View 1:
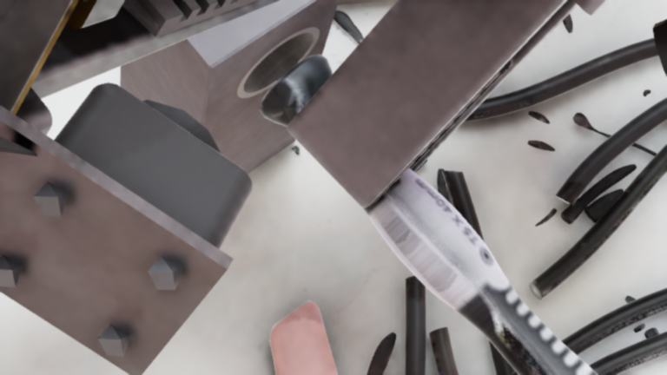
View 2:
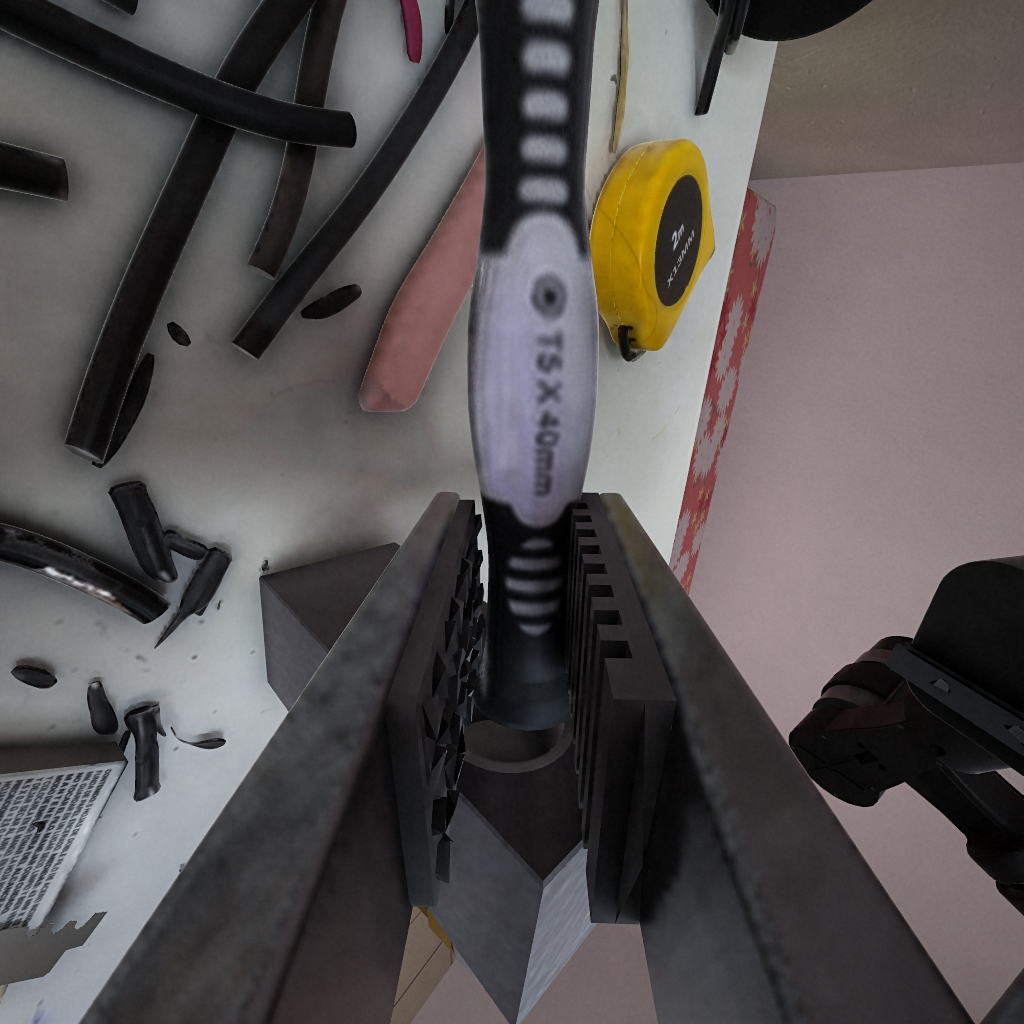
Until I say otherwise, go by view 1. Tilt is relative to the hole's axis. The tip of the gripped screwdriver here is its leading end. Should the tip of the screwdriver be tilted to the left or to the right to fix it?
The tip should be tilted to the right.

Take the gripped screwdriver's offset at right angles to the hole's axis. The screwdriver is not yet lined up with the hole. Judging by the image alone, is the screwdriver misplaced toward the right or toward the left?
Toward the left

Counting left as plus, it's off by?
1 mm

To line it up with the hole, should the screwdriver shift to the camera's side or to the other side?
the other side

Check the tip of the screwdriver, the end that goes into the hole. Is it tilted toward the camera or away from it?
Toward the camera

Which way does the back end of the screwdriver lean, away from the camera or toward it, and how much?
Away from the camera, 6 degrees.

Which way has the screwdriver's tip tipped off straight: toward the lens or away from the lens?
Toward the lens, by 6°.
